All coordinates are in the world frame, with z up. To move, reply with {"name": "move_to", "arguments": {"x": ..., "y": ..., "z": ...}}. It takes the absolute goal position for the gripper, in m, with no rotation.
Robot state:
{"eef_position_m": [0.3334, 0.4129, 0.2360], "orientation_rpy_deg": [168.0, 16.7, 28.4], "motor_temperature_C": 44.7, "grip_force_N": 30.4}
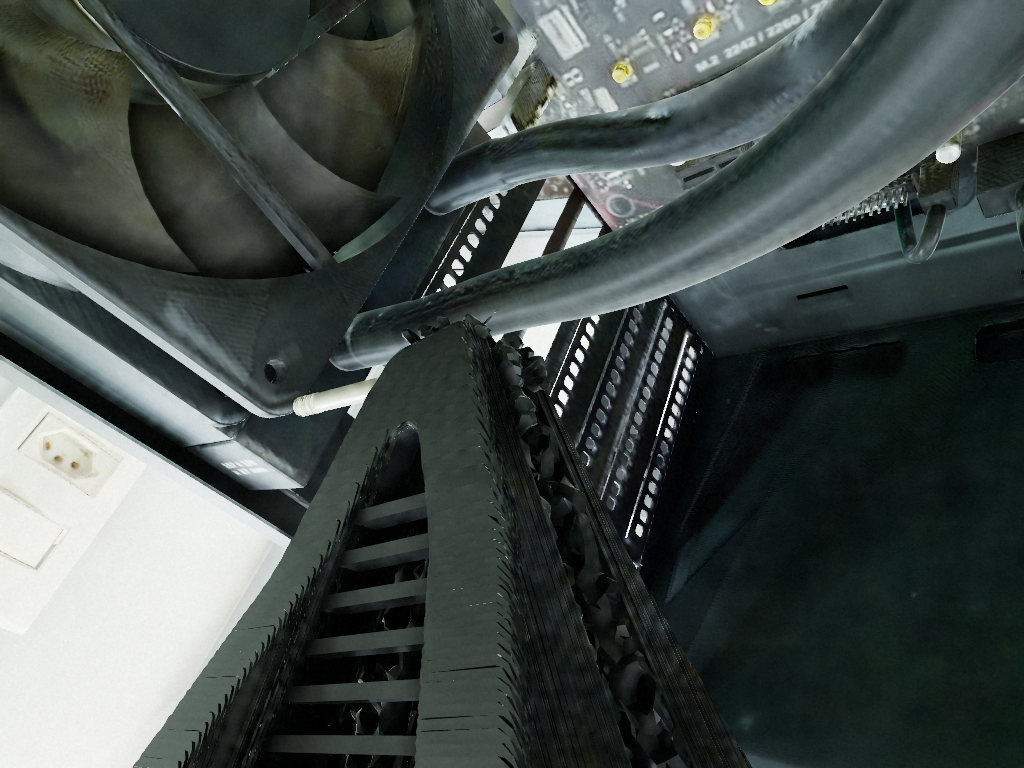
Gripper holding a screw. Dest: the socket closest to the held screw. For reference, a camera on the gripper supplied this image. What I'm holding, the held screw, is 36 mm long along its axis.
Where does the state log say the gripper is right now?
[0.3334, 0.4129, 0.2360]
